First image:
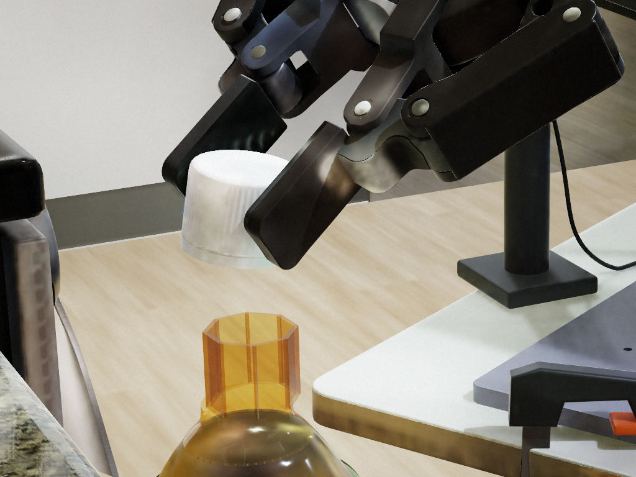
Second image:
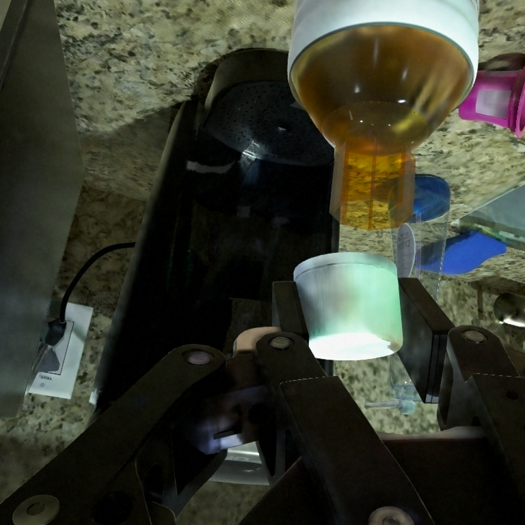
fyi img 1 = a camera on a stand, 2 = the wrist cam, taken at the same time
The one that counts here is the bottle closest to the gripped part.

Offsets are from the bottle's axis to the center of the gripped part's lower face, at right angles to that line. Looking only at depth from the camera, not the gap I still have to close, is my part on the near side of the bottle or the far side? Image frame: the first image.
It's on the far side.
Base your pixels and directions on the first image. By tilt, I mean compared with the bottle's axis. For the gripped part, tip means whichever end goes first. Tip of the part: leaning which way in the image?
Left
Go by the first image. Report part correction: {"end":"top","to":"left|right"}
{"end":"top","to":"left"}
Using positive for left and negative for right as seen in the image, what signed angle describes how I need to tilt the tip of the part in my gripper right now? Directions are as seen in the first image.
-7.7°
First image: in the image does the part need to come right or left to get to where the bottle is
right
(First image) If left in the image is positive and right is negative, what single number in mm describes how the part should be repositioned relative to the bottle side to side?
-2.7 mm
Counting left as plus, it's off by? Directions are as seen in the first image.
2.7 mm
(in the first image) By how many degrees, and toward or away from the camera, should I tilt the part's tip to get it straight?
1.8 degrees, toward the camera.
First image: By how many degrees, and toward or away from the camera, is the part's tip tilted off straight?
1.8 degrees, away from the camera.
